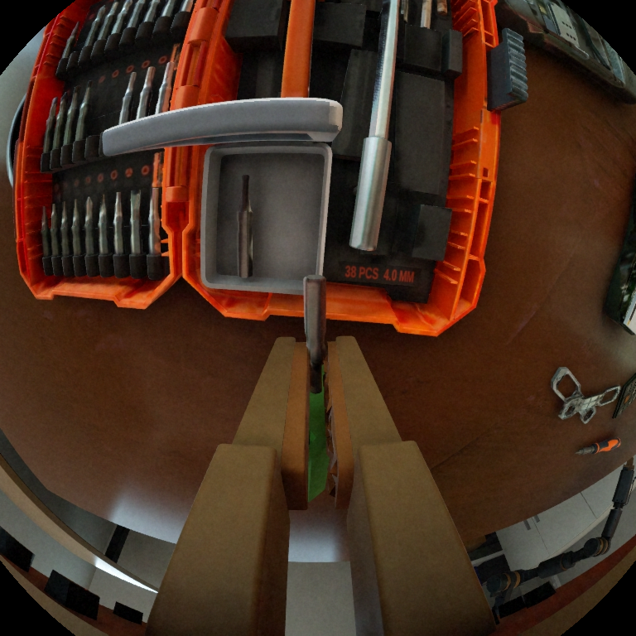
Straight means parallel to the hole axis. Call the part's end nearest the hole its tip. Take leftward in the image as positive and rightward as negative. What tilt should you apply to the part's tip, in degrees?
4°
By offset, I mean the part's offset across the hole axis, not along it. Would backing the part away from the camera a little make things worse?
Yes
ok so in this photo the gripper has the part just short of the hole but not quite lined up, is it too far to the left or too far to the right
too far to the right
